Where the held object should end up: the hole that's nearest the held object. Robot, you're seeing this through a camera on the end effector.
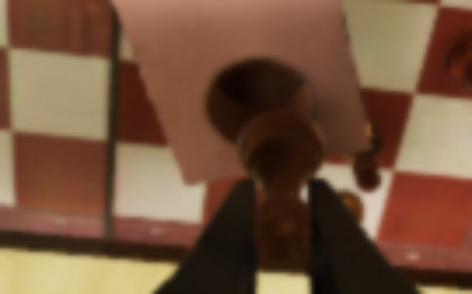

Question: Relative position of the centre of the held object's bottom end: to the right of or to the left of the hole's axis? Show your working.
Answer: Leading end at (280, 143), hole at (259, 105)
Gap along the axis ≈ 8.4 mm
Pushed straight in, it lands at (280, 117)
Its miss has a component of 20.6 px right
Scale that way ≈ 5.16 px/mm
Offset = 20.6 / 5.16 = 4.0 mm
Answer: Right

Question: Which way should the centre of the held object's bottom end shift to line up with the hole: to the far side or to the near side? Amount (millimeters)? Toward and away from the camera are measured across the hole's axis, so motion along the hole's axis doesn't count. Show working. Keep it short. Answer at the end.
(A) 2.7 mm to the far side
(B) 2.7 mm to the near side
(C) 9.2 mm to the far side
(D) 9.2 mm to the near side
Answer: Leading end at (280, 143), hole at (259, 105)
Gap along the axis ≈ 8.4 mm
Pushed straight in, it lands at (280, 117)
Its miss has a component of 11.5 px to the far side
Scale that way ≈ 4.3 px/mm
Offset = 11.5 / 4.3 = 2.7 mm
Answer: B

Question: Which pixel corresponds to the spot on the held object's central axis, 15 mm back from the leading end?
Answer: (282, 198)

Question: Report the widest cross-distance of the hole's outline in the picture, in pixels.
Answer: 107

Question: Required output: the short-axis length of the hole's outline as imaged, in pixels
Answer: 89

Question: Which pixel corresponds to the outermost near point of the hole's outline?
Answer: (258, 59)

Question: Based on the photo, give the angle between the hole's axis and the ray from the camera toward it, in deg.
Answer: 34

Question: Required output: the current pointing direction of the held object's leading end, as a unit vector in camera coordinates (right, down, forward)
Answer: [-0.01, -0.43, 0.90]

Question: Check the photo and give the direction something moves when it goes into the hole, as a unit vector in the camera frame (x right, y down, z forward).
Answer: [-0.01, -0.45, 0.89]

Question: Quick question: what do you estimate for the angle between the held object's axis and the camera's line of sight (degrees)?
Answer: 36

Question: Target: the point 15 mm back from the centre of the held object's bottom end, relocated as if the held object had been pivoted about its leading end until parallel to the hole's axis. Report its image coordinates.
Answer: (282, 199)

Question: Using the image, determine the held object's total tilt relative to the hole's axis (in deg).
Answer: 1
